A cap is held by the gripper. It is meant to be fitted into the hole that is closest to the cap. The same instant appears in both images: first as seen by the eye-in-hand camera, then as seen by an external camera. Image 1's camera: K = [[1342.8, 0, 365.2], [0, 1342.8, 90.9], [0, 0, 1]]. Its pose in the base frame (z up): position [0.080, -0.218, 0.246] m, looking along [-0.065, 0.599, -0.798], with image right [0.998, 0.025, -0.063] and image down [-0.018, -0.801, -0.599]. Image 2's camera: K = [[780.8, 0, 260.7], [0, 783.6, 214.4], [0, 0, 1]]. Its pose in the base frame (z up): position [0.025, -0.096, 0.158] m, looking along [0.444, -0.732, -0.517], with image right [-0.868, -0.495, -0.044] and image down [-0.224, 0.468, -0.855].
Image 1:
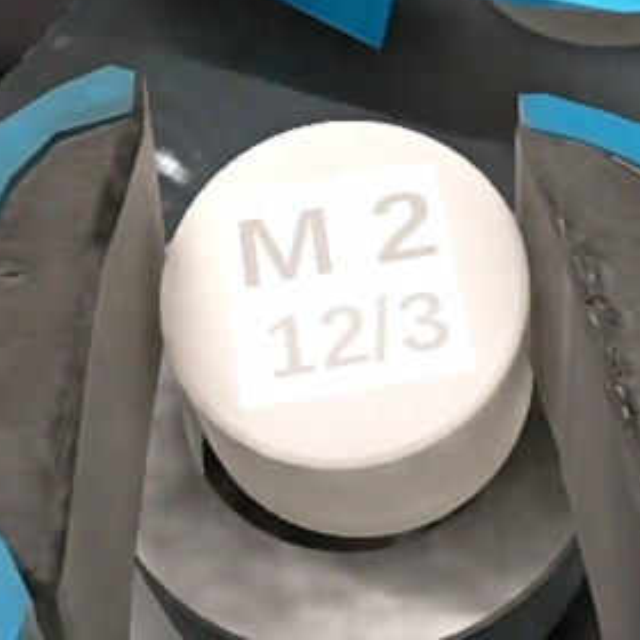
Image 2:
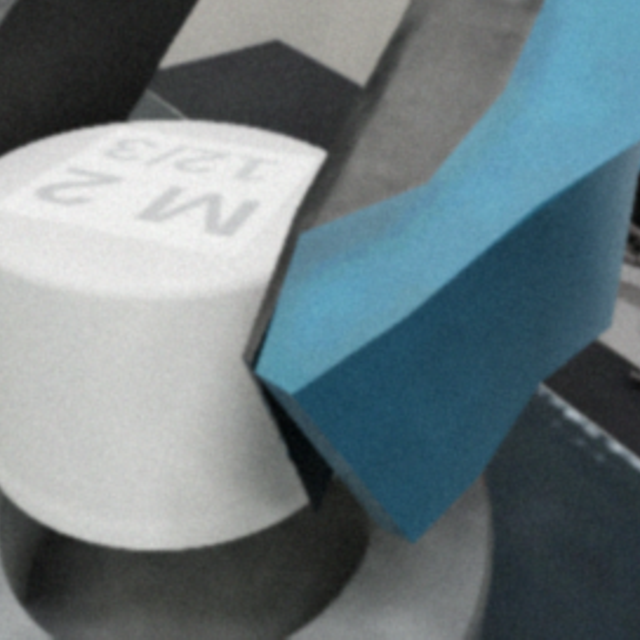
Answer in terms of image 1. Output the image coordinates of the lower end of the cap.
(363,363)
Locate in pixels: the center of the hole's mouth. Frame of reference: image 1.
(350,383)
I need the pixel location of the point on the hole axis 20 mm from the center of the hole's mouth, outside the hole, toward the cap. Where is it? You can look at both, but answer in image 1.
(337,311)
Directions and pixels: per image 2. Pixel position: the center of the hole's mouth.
(189,481)
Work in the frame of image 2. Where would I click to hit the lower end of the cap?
(173,400)
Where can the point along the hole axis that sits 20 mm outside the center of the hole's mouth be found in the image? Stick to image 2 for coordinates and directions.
(172,350)
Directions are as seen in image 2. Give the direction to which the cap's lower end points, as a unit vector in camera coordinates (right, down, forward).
[-0.03, 0.90, 0.43]
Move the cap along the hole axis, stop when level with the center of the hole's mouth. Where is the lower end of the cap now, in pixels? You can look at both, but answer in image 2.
(182,462)
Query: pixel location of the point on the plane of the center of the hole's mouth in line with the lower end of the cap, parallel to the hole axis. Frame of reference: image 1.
(368,397)
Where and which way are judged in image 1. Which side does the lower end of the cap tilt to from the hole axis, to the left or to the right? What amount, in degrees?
right, 2.1°
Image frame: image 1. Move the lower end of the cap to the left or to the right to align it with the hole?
left
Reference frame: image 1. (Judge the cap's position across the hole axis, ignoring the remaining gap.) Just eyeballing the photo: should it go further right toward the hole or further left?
It should go further left.
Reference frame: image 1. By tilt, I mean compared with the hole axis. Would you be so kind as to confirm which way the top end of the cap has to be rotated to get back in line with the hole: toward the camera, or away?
Away
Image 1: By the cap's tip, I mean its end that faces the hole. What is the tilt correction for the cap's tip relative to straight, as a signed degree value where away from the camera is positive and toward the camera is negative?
-6.6°
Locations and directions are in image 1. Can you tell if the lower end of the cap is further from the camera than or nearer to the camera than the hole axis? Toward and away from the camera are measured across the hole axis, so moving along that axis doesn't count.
nearer
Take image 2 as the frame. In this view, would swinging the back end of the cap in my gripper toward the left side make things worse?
No
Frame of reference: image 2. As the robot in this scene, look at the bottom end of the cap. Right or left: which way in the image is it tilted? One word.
left
